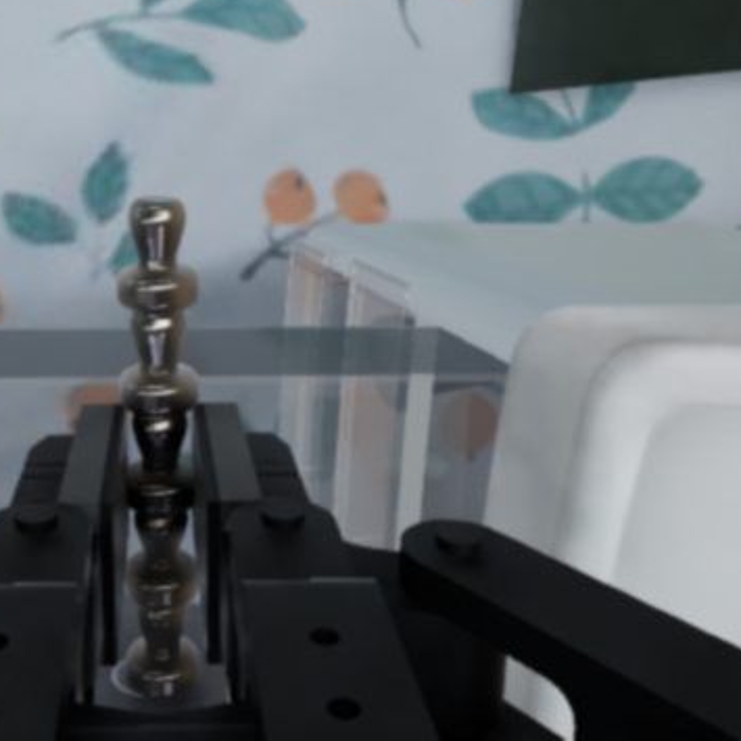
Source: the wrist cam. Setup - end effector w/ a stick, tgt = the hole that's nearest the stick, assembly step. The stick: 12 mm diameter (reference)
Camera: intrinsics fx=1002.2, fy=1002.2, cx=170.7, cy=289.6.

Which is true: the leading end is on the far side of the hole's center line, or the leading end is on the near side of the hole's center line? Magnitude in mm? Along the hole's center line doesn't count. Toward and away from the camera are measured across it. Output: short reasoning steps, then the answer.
Leading end at (163,680), hole at (153,674)
Gap along the axis ≈ 1.8 mm
Pushed straight in, it lands at (163,690)
Its miss has a component of 17.0 px to the near side
Scale that way ≈ 3.24 px/mm
Offset = 17.0 / 3.24 = 5.2 mm
Answer: Near side, 5.2 mm
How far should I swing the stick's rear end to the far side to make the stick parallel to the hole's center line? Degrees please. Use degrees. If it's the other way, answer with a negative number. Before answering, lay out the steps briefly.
Leading end at (163,680)
50 mm back along its center line: (159,388)
If it were straight, that would be at (159,379)
The difference has a component of 7.8 px to the near side
At about 1.57 px/mm, that's 7.8 / 1.57 = 5.0 mm
Its rear end leans asin(5.0 / 50) = 6° that way, so its leading end points to the far side
Answer: +6
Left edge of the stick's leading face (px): (126,681)
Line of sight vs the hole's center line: 61°
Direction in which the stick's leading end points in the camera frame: [0.01, 0.97, 0.24]
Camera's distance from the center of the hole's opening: 18.0 cm
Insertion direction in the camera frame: [0.01, 0.99, 0.15]
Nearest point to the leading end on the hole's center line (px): (153,664)
